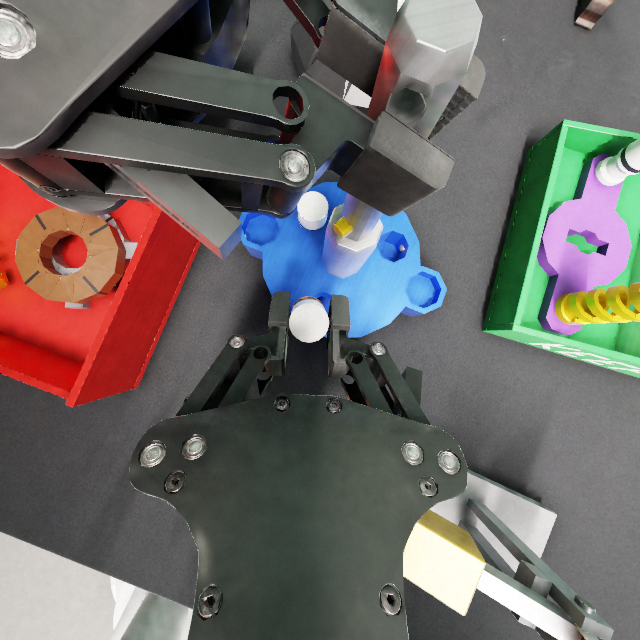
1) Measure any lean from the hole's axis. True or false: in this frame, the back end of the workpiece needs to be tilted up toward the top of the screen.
True

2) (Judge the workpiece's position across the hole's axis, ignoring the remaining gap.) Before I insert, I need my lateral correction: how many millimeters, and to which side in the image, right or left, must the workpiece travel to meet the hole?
9 mm, right

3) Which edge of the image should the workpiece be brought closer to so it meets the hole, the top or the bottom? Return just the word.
top

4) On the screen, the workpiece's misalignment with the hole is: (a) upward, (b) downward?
(b) downward
